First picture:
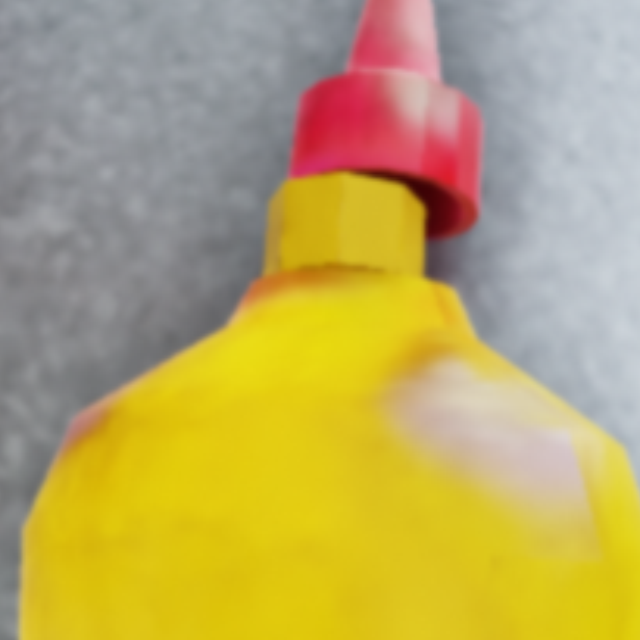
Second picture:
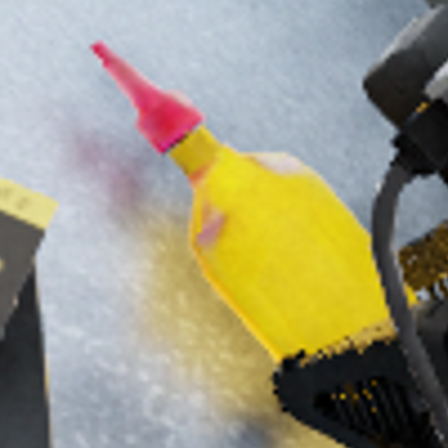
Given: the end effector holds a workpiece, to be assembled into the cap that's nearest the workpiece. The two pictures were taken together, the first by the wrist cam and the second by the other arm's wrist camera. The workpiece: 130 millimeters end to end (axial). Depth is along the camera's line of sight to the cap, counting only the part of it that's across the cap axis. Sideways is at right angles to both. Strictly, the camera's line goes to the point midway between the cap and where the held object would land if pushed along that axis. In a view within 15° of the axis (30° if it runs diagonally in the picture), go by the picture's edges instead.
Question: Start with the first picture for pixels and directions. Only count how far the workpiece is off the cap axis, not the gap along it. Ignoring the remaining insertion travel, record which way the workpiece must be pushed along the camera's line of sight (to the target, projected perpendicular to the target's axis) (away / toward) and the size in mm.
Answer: Away, 2.9 mm

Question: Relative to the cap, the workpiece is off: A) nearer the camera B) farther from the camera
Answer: A

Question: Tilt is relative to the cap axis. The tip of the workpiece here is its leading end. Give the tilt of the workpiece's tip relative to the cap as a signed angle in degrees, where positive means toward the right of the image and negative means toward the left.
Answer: -3°

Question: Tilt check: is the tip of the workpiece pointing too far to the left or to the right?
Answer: left

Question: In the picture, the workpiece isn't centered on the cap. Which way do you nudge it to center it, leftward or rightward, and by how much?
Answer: Rightward, 3.5 mm

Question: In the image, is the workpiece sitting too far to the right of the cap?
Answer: No

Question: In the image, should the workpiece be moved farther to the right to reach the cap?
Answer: Yes
